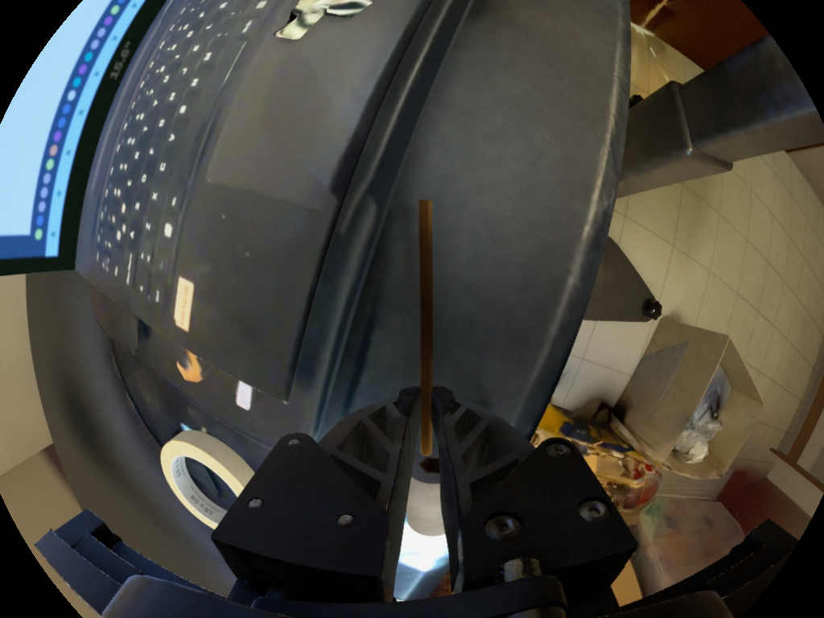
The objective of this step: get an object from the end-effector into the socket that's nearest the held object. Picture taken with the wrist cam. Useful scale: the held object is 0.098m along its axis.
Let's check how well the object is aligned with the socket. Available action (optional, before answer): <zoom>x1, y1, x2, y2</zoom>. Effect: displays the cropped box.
<zoom>360, 380, 480, 500</zoom>
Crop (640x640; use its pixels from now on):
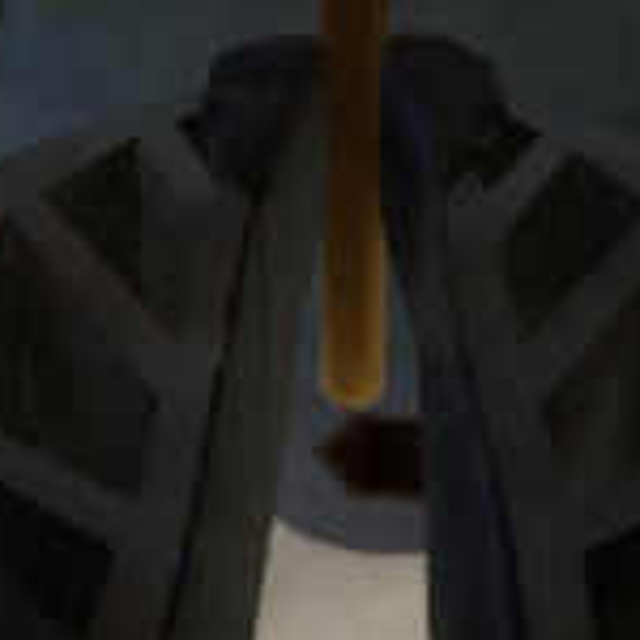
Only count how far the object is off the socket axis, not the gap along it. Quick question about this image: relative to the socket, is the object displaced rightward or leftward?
It's displaced leftward.
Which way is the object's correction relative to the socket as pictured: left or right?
Right
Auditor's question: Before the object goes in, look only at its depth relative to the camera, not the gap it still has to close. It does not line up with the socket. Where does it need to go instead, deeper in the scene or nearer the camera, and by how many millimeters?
Deeper in the scene, 2 mm
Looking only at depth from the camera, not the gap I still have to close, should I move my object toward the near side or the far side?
Toward the far side.
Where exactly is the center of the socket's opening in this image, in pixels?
(395, 456)
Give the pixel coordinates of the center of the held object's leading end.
(353, 390)
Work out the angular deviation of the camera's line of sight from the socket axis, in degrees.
51°
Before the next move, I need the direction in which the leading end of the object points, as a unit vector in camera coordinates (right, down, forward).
[0.02, 0.98, 0.17]
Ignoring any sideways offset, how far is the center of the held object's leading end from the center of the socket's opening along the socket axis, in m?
0.008 m
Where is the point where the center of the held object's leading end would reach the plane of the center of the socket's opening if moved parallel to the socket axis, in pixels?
(352, 469)
